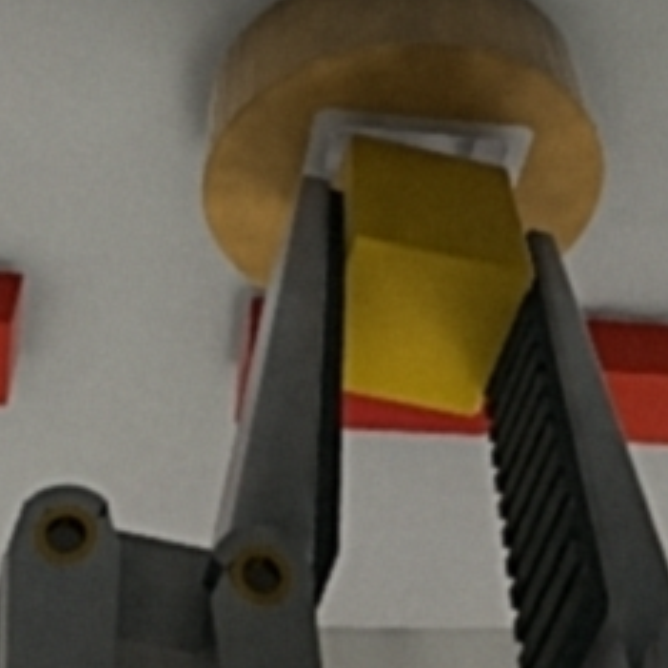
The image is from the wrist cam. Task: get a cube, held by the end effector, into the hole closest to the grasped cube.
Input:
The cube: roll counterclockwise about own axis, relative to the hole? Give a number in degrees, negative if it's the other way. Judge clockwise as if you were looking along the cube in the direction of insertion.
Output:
-6
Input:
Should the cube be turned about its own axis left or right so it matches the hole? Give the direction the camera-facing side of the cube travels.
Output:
Left
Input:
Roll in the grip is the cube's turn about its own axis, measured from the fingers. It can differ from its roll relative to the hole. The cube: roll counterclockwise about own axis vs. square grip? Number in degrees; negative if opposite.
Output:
0
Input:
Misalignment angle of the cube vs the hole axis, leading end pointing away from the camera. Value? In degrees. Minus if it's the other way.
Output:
12
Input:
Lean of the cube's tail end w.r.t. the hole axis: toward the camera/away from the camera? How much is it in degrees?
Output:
Toward, 12°
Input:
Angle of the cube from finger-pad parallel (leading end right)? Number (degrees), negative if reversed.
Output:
-2
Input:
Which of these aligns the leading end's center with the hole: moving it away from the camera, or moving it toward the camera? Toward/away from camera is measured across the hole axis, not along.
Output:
Away
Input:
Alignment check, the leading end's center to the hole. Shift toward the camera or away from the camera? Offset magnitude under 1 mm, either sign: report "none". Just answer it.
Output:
Away
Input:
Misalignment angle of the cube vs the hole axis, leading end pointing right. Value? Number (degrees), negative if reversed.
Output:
0
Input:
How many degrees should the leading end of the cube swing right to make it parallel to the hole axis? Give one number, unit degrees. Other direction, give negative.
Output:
0
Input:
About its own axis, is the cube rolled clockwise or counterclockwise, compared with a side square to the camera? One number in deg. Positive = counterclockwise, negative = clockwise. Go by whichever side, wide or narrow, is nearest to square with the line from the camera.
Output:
-21
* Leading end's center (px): (406, 215)
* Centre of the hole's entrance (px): (404, 197)
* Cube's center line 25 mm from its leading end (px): (416, 322)
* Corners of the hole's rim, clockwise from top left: (333, 125), (511, 141), (468, 261), (304, 249)
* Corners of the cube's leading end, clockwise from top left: (350, 127), (511, 164), (458, 298), (304, 265)
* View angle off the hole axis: 50°
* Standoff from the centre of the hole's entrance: 6.0 mm
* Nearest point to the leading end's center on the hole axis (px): (407, 224)
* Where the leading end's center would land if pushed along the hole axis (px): (403, 189)
